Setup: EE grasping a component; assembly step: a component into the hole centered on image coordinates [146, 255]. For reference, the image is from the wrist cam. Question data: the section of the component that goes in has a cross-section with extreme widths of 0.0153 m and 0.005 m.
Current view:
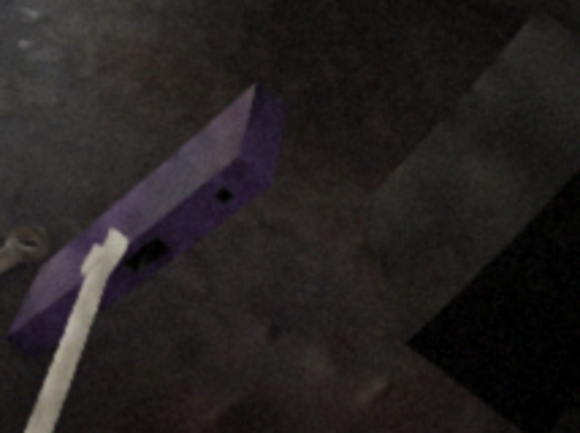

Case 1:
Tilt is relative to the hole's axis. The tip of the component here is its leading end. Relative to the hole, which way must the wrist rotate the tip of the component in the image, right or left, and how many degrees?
Right, 2 degrees
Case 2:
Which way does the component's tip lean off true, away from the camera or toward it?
Away
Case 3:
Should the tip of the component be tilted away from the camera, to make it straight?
No
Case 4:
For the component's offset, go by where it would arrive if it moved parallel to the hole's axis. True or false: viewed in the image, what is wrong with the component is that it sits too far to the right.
False
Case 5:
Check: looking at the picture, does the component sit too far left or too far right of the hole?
Too far left
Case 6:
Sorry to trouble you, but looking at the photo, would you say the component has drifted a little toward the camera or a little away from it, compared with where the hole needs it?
toward
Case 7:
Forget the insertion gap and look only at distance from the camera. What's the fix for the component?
Move it away from the camera.
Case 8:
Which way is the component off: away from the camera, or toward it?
toward
